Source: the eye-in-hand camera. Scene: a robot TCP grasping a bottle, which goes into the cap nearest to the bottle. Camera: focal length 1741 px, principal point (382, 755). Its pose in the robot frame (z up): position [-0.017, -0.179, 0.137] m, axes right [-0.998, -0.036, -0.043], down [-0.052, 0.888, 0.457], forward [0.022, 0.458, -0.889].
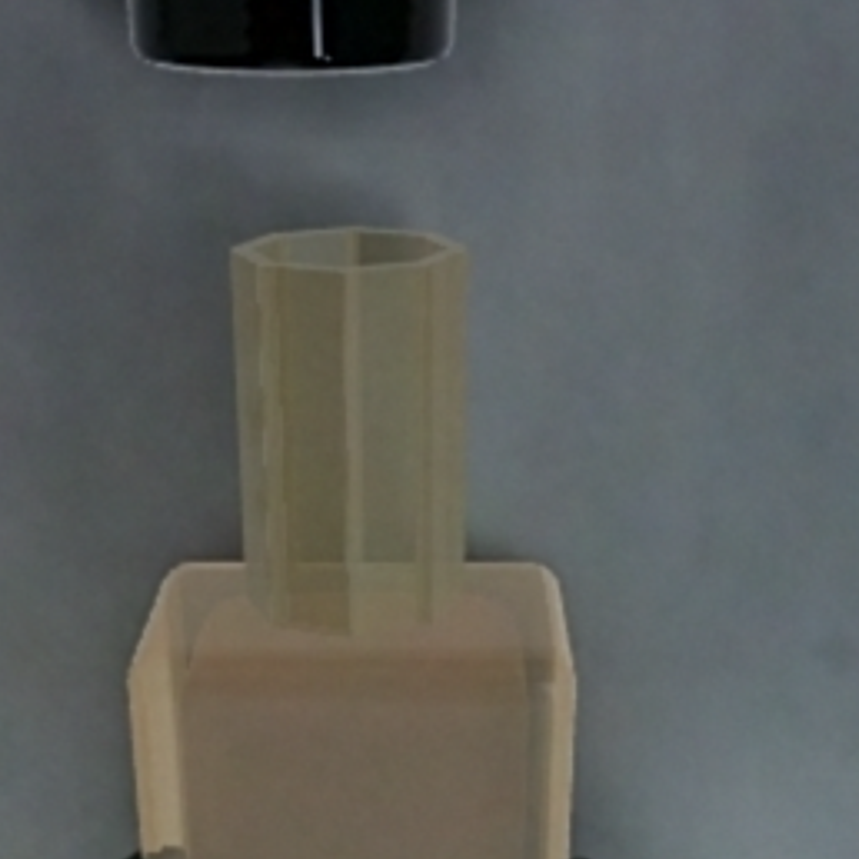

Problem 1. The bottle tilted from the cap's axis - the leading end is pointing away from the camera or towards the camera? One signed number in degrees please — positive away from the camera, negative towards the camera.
+1

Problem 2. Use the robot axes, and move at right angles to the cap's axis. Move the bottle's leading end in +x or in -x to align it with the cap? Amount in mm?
3.6 mm +x

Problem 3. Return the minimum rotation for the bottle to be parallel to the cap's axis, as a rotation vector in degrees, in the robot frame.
[-1, 0, -1]

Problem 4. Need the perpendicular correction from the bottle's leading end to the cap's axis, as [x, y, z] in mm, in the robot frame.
[3.6, 0.1, 0.6]

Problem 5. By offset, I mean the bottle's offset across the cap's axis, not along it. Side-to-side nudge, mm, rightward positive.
-3.6 mm

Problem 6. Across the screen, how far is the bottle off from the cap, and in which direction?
3.6 mm to the right

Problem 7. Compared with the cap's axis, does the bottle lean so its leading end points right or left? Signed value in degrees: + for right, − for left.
-1

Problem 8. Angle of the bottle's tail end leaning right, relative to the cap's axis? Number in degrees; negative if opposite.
+1

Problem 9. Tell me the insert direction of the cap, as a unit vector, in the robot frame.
[0.04, -1.00, 0.00]

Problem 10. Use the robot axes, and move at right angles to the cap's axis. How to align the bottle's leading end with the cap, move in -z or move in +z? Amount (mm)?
0.6 mm +z
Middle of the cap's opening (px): (293, 59)
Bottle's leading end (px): (349, 248)
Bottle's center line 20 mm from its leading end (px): (353, 518)
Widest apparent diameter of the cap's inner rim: 269 px
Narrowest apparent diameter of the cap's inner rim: 27 px
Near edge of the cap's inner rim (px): (291, 73)
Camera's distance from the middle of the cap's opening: 12.6 cm

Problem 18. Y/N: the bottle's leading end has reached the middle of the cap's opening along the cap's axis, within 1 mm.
No
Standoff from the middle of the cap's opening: 12.5 mm
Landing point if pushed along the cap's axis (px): (347, 58)
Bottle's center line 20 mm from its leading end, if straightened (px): (351, 517)
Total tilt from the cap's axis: 1 degree
